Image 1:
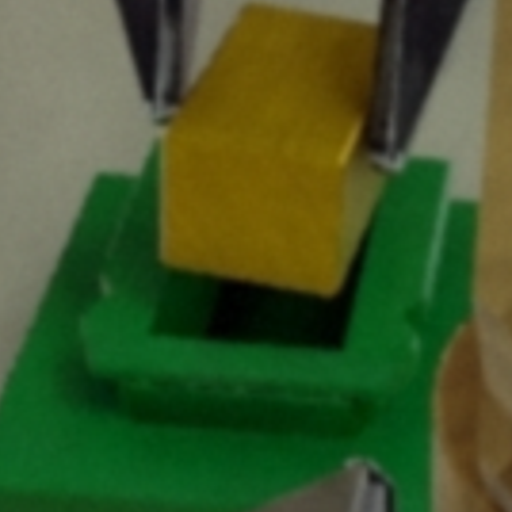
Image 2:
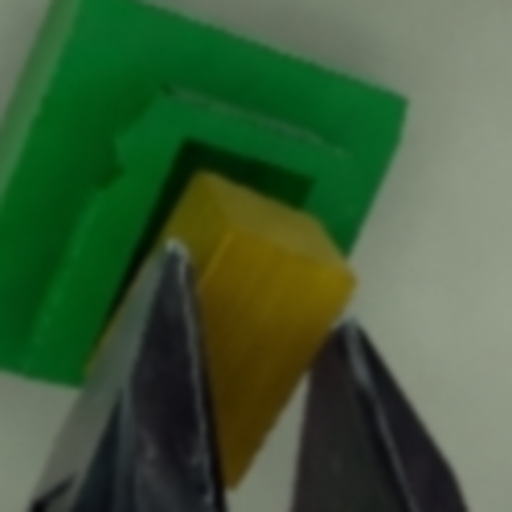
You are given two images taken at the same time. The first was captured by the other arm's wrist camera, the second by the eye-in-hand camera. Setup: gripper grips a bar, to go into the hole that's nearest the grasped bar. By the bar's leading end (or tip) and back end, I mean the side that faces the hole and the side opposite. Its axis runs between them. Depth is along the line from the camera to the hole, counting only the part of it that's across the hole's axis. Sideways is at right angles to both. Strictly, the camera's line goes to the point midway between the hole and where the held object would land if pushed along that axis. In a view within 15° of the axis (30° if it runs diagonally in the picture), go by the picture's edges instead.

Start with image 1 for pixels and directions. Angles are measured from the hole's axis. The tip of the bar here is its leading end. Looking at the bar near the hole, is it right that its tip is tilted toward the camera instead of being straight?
Yes
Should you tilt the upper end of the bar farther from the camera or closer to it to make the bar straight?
closer
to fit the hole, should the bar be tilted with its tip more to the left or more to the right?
right
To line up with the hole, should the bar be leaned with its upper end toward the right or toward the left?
Its upper end should be leaned toward the left.
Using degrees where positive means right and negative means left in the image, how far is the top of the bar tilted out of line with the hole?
5°
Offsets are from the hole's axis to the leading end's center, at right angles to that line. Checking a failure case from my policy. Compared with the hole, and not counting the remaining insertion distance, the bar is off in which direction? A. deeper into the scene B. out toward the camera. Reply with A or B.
A
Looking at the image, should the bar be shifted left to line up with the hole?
Yes
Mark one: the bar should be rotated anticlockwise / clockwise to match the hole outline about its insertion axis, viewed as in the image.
anticlockwise
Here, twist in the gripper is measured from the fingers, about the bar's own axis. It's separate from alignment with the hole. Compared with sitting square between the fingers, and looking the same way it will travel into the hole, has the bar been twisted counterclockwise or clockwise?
clockwise
